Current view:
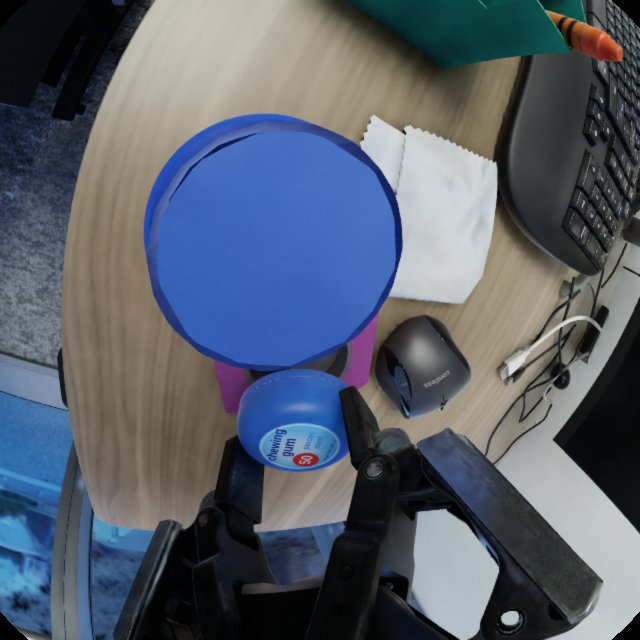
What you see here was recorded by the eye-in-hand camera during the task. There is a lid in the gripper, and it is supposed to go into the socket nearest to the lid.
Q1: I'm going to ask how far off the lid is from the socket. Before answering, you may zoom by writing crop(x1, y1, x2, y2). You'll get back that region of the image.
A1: crop(180, 220, 400, 440)
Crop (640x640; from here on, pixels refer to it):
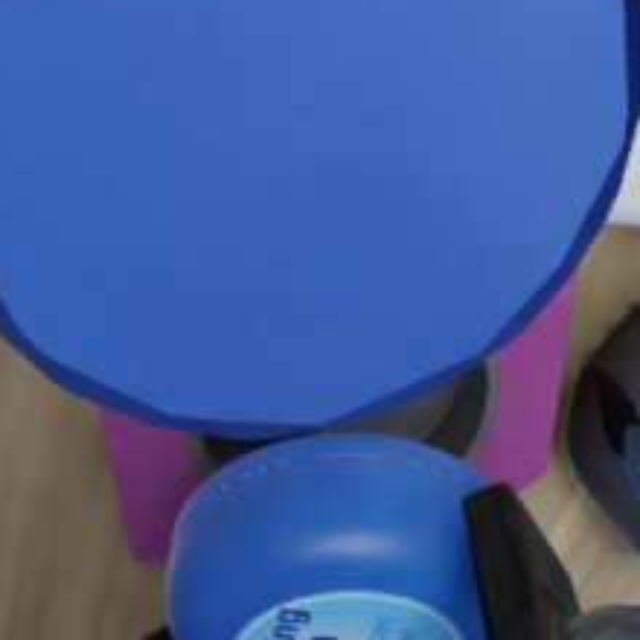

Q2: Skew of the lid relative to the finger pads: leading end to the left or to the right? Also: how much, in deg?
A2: Right, 1°

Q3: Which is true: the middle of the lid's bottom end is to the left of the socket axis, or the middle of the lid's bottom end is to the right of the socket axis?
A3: Left

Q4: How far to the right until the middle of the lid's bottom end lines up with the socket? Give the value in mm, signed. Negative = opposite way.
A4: 10.6

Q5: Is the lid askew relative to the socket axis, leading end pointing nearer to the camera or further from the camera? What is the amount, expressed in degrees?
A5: Further, 5°

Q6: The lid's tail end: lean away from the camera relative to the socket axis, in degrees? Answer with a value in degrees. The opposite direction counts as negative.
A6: -5

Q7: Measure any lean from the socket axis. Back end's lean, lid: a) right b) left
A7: b

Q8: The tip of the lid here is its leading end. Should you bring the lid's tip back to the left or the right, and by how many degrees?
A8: The left, 15°

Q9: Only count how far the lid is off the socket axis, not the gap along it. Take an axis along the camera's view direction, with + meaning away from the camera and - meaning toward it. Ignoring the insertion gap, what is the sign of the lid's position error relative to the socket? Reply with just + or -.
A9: -

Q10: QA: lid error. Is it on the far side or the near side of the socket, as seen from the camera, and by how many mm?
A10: Near side, 3.9 mm

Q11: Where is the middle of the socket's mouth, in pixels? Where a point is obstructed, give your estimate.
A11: (350, 422)

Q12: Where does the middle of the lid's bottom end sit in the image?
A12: (345, 559)

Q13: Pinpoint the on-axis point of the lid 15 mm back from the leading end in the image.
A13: (348, 633)

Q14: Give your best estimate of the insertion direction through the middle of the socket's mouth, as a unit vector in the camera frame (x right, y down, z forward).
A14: [-0.34, -0.47, 0.81]

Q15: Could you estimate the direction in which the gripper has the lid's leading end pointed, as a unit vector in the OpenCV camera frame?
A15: [-0.08, -0.49, 0.87]

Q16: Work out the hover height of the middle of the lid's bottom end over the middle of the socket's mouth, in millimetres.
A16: 34.5 mm

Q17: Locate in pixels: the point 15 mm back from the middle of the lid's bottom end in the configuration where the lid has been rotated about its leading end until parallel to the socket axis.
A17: (375, 629)

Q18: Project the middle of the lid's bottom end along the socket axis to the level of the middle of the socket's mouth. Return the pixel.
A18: (292, 430)
